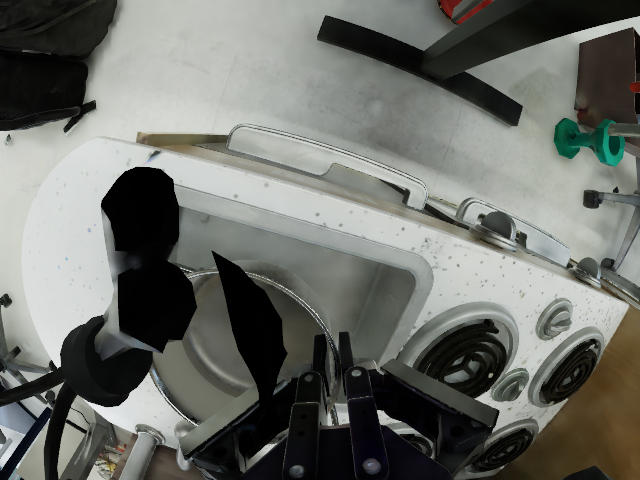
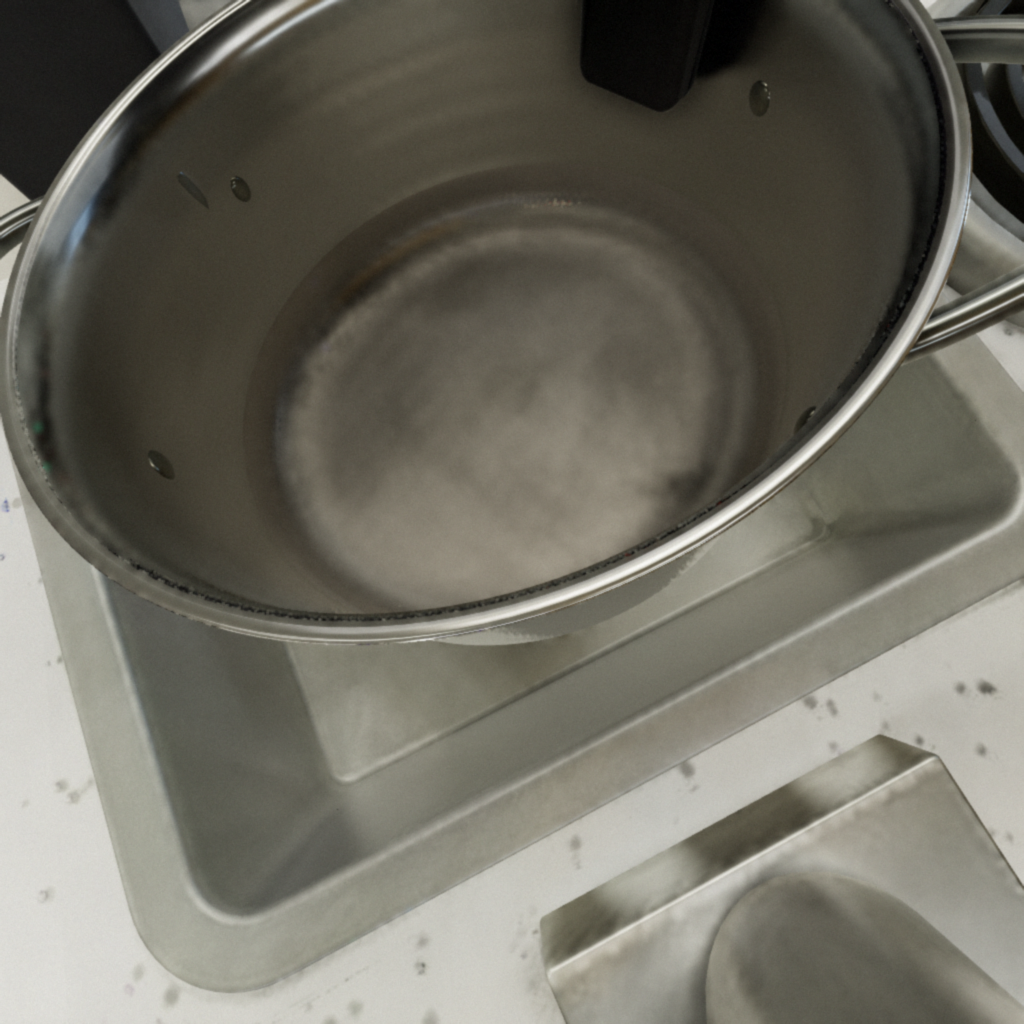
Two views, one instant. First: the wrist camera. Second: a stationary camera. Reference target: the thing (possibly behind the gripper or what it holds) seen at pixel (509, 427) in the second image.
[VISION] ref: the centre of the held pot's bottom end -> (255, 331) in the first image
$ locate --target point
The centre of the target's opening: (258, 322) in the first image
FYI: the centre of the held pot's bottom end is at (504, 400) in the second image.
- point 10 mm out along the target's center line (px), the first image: (256, 329)
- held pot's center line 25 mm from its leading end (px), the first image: (247, 345)
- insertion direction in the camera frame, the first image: [-0.02, -0.32, 0.95]
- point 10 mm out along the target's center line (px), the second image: (508, 411)
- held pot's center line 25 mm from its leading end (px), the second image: (478, 332)
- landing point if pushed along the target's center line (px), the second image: (506, 423)
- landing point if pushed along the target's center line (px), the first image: (258, 321)

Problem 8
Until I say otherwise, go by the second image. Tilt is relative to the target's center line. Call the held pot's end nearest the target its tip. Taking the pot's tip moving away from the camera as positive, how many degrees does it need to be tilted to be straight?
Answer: 7°

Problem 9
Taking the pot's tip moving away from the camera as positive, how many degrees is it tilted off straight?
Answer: -7°

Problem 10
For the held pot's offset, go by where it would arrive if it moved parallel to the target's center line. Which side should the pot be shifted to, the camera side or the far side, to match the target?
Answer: The camera side, 1.1 mm.

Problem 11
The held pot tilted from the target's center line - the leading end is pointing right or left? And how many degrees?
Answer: 9° right

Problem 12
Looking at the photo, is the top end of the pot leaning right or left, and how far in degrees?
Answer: Left, 9°

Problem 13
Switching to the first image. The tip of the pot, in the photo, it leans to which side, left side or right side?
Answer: right

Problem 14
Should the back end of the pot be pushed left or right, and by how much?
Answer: Right, 6°
